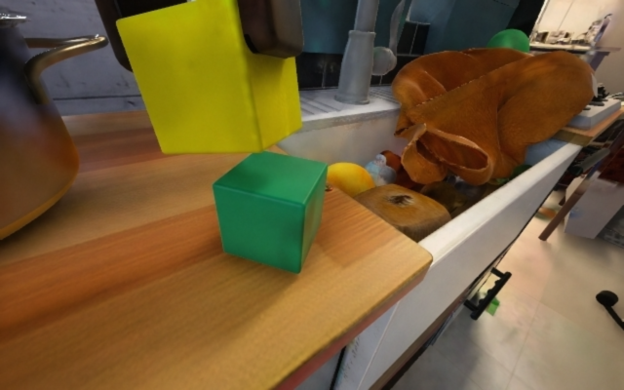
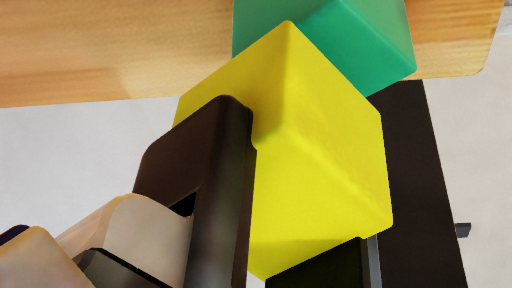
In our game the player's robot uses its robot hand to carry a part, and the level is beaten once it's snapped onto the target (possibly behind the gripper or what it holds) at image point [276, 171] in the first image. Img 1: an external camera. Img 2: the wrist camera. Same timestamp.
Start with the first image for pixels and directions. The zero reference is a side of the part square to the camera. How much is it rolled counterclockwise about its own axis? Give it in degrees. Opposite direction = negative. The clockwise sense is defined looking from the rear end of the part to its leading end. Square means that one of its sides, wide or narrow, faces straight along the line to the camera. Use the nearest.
-34

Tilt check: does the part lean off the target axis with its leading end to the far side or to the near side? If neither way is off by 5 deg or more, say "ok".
near side

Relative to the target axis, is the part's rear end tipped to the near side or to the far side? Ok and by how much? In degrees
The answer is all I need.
far side, 10 deg

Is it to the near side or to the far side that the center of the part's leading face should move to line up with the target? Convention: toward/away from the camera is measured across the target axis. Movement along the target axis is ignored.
far side

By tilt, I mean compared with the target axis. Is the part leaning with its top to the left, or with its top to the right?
Top to the left
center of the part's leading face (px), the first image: [240, 140]
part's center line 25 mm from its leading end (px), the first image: [218, 40]
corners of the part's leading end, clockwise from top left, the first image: [161, 155], [227, 132], [303, 128], [262, 154]
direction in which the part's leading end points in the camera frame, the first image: [0.10, 0.90, 0.42]
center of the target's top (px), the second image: [324, 70]
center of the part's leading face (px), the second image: [279, 104]
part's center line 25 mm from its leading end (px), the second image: [273, 198]
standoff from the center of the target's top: 11.1 mm
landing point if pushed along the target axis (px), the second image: [278, 62]
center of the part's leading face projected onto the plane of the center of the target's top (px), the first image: [243, 174]

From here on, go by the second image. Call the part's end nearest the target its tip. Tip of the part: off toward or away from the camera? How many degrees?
Away, 13°

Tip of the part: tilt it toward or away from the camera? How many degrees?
Toward, 13°
